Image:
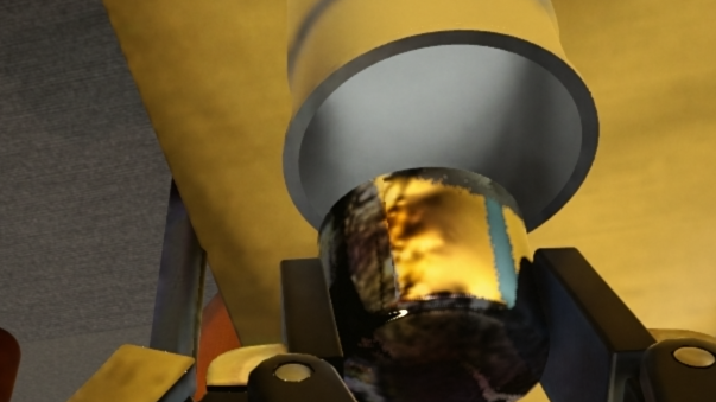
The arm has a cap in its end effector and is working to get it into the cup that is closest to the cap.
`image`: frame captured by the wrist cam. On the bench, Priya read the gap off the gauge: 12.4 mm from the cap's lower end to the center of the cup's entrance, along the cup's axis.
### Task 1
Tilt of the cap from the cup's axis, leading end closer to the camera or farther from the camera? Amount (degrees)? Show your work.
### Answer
If it were straight, the cap would be seen about 47° from end-on
It's seen about 49° from end-on
Its tail end leans 49 - 47 = 2° farther from the camera, so its leading end points closer to the camera
Answer: 2° closer

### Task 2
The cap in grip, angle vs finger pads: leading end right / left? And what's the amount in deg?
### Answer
2° right

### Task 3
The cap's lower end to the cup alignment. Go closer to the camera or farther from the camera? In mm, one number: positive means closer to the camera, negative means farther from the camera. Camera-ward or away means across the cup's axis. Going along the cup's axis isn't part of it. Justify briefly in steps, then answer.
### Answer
Leading end at (418, 236), cup at (436, 156)
Gap along the axis ≈ 12.4 mm
Pushed straight in, it lands at (411, 189)
Its miss has a component of 28.8 px farther from the camera
Scale that way ≈ 3.8 px/mm
Offset = 28.8 / 3.8 = 7.6 mm
Answer: 7.6

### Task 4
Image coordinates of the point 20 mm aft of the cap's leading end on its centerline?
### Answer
(429, 322)

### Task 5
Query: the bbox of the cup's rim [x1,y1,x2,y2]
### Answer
[298, 41, 578, 249]

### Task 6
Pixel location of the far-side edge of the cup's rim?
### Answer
(449, 247)

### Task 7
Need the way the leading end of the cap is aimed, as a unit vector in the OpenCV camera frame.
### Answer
[0.04, -0.76, 0.65]

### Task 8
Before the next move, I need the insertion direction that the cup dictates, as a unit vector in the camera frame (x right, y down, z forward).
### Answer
[0.03, -0.74, 0.67]

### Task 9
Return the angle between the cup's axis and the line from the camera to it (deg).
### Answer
43
